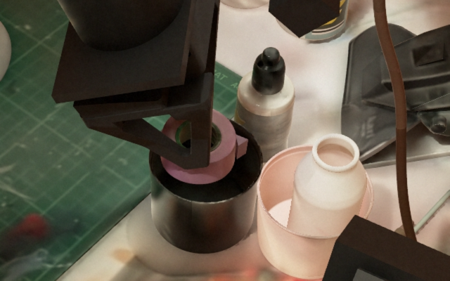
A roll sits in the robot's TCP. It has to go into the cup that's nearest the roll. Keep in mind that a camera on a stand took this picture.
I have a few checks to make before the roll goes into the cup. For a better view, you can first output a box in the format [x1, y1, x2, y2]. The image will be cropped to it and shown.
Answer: [40, 50, 270, 280]
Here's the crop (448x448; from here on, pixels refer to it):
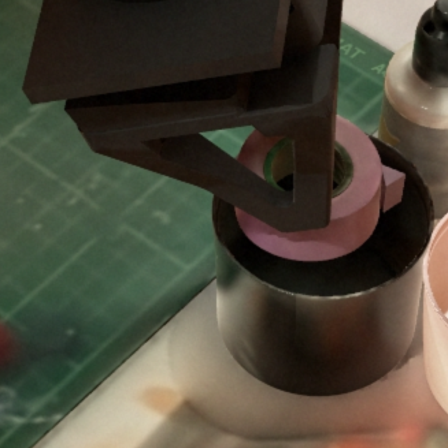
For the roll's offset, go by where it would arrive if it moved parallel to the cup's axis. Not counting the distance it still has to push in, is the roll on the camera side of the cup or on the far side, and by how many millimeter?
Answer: On the camera side, 1.9 mm.
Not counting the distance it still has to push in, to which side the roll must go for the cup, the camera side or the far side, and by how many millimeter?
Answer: To the far side, 1.9 mm.
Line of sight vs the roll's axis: 37°
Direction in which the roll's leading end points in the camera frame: [-0.07, 0.61, 0.79]
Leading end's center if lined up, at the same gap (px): (323, 200)
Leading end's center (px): (306, 204)
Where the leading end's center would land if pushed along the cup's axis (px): (306, 213)
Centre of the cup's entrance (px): (323, 209)
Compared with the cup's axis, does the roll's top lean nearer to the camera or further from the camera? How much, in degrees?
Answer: Nearer, 1°
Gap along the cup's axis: 4.4 mm
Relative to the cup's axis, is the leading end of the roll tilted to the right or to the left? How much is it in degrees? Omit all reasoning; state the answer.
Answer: Left, 1°
